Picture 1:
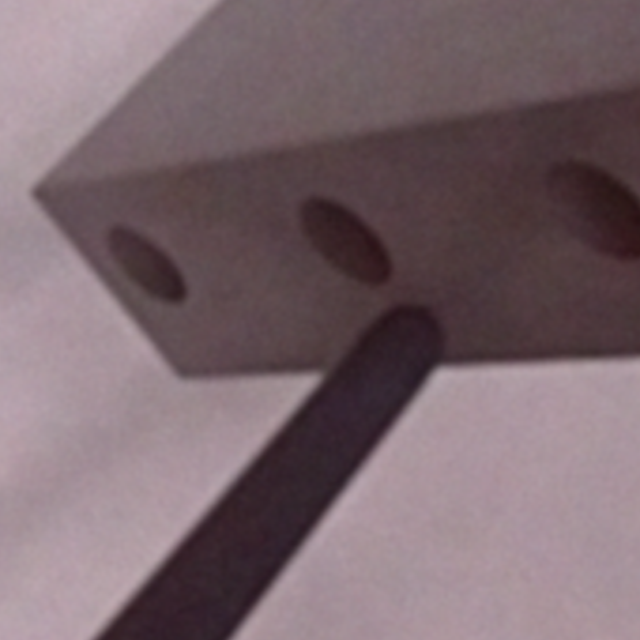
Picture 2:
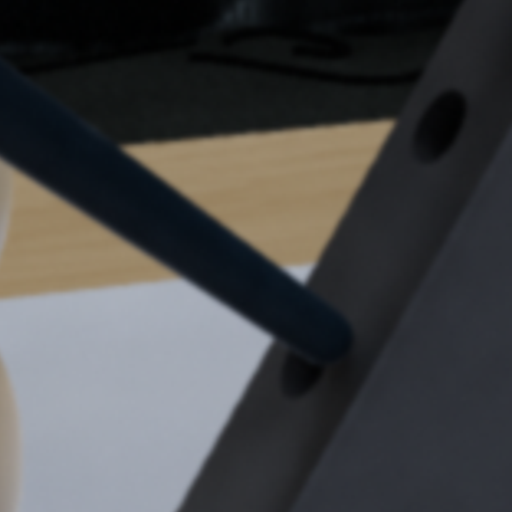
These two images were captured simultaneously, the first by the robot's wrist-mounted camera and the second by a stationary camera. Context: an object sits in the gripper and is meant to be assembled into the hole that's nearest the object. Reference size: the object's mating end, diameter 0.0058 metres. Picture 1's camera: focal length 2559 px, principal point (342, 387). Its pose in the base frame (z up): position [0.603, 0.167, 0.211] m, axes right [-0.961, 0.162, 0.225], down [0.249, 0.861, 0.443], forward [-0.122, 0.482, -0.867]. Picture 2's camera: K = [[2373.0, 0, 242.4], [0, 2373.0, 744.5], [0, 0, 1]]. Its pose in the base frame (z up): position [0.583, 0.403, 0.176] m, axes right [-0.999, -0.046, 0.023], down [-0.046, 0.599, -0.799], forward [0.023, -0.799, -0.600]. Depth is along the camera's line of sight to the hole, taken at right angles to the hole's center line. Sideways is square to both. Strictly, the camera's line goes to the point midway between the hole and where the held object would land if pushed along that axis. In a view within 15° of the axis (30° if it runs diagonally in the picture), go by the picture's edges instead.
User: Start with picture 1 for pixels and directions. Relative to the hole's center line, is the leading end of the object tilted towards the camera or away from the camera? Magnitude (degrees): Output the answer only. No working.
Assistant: 7 deg away
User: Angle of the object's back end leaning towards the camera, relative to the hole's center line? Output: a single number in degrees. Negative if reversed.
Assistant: +7
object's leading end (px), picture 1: (425, 320)
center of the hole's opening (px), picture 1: (344, 241)
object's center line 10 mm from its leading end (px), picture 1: (326, 440)
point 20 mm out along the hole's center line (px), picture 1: (116, 495)
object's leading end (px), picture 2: (344, 350)
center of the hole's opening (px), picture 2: (305, 362)
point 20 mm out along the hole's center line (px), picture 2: (104, 262)
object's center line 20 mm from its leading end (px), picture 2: (153, 217)
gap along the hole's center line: 1 mm
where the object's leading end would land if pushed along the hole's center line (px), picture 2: (350, 353)
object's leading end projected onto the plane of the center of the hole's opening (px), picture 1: (431, 312)
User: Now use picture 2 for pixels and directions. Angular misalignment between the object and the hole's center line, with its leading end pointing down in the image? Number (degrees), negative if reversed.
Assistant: +7
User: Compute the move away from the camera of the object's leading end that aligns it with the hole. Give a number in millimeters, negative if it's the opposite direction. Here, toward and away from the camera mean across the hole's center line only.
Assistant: +6
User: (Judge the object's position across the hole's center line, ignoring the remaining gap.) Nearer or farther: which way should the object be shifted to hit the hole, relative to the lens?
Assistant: Farther
